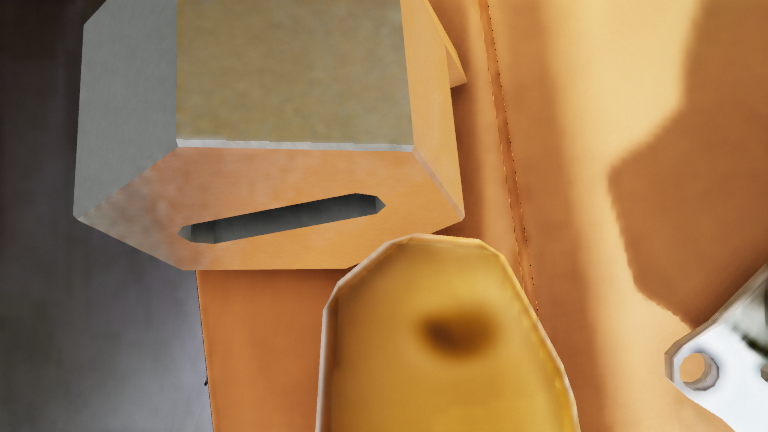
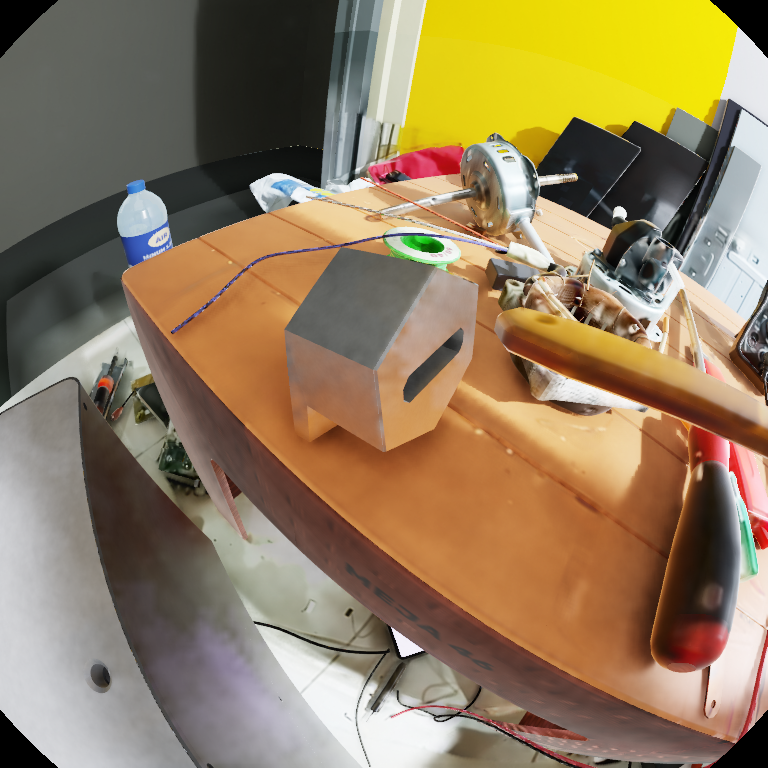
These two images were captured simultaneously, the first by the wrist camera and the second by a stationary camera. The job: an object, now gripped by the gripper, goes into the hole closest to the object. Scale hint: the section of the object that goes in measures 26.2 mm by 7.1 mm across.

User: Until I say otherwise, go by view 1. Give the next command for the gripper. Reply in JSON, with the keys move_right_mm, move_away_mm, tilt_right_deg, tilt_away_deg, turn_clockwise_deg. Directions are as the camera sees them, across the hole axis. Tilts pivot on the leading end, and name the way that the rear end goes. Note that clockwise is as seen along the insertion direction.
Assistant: {"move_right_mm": -16.9, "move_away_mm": 10.9, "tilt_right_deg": -1, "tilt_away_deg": 0, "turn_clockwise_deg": -13}

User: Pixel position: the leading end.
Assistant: [423, 236]

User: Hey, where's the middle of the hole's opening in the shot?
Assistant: [279, 220]

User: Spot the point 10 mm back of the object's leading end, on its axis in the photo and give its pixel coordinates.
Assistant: [434, 324]

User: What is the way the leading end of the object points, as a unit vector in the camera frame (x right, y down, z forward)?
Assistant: [-0.10, -0.93, 0.35]

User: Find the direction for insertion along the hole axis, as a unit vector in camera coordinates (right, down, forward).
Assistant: [-0.08, -0.93, 0.35]

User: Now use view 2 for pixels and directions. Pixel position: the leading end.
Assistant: [498, 319]

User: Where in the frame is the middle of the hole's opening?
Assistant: [436, 362]

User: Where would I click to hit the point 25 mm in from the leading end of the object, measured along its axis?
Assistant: [588, 352]

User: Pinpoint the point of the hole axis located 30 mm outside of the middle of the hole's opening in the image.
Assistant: [554, 413]

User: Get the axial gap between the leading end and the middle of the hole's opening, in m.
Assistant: 0.0071 m

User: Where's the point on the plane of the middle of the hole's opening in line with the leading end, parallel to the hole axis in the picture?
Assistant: [474, 311]

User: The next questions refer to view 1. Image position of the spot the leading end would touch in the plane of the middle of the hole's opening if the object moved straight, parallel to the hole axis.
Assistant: [418, 177]

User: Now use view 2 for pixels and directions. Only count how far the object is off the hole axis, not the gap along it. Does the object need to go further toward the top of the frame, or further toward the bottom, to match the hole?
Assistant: Further toward the bottom
